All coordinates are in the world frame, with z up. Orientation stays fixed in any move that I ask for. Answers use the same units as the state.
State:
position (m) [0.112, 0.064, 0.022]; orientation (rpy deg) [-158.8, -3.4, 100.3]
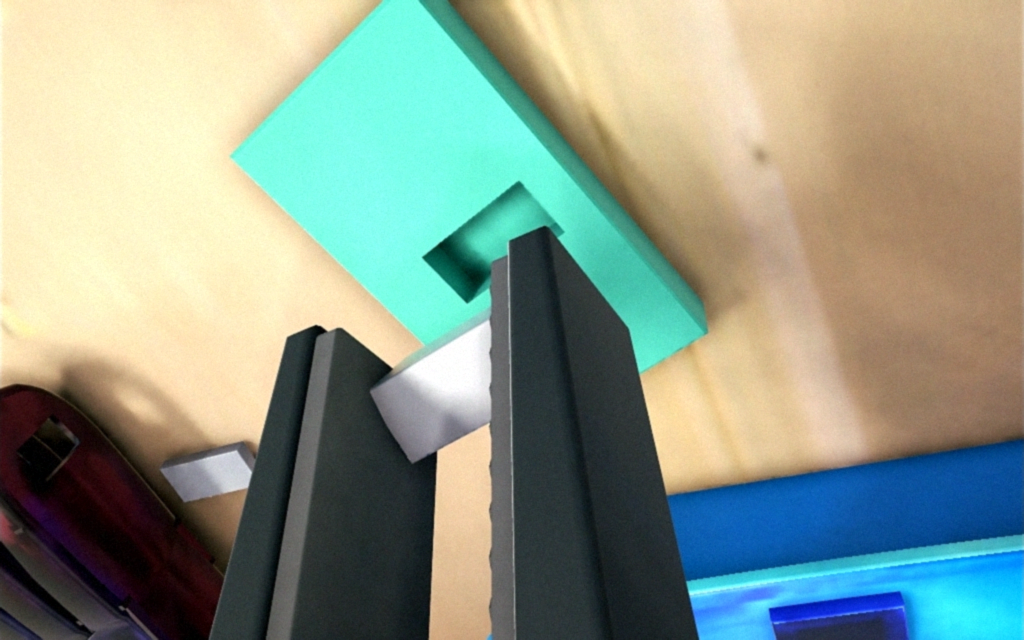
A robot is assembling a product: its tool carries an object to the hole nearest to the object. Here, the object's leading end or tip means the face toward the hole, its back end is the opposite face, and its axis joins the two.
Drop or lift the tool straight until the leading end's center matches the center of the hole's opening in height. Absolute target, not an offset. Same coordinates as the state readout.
[0.112, 0.064, -0.009]

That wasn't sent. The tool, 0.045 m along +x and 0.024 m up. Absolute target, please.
[0.157, 0.064, 0.046]
